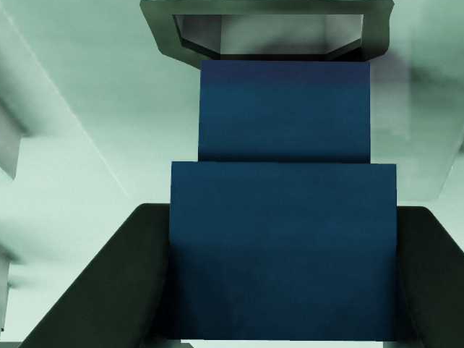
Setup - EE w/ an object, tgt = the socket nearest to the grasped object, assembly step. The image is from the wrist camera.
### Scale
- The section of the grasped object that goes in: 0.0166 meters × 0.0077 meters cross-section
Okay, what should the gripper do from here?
Swing the object's rear end 9.7° toward the viewer, pivoting on its leading end. Shift the object 2 mm to the left and 2 mm toward the viewer. Then push it straight in.

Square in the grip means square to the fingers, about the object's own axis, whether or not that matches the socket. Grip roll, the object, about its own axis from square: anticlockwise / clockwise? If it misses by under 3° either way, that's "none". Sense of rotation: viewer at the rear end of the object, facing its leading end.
none

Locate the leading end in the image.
x=285, y=72

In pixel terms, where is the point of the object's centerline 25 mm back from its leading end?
x=282, y=321

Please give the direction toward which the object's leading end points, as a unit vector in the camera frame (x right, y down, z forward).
[0.01, -0.98, 0.18]

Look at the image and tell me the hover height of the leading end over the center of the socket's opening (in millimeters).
3 mm

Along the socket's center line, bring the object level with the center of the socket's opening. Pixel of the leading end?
x=285, y=49

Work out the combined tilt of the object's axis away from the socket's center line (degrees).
9.7°
